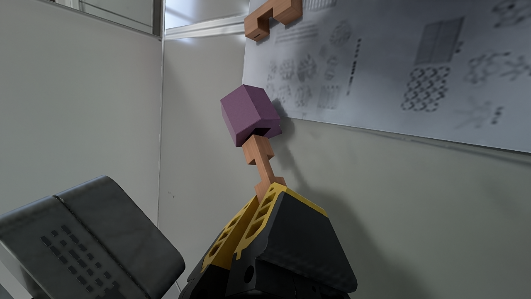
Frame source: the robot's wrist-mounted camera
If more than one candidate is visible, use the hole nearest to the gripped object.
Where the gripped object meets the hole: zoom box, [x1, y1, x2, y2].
[210, 110, 310, 210]
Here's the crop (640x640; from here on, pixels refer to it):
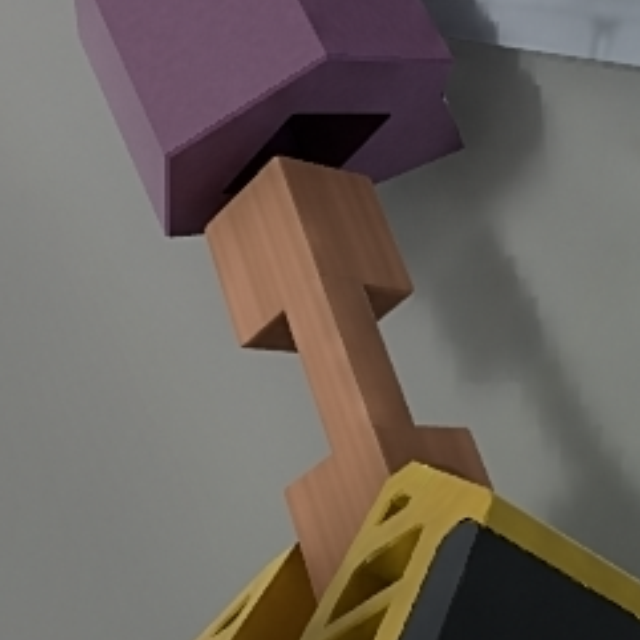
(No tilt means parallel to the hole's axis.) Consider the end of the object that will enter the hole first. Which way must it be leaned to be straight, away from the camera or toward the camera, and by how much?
Toward the camera, 9°
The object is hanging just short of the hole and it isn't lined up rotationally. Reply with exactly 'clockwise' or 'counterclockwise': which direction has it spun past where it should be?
clockwise
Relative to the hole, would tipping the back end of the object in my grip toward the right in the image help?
Yes
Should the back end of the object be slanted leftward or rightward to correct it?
It should be slanted rightward.
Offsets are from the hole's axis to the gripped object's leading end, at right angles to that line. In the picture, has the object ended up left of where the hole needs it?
Yes
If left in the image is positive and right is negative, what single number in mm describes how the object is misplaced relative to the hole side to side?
+5.7 mm
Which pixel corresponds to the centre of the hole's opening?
x=307, y=153
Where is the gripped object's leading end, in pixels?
x=286, y=200
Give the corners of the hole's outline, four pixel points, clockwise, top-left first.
x=293, y=112, x=394, y=112, x=319, y=188, x=219, y=195
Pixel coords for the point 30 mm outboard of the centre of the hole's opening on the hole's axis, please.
x=395, y=331
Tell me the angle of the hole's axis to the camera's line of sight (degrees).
66 deg
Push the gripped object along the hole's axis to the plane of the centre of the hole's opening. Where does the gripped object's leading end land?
x=274, y=175
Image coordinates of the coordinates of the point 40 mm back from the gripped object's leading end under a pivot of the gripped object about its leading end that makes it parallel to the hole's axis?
x=405, y=446
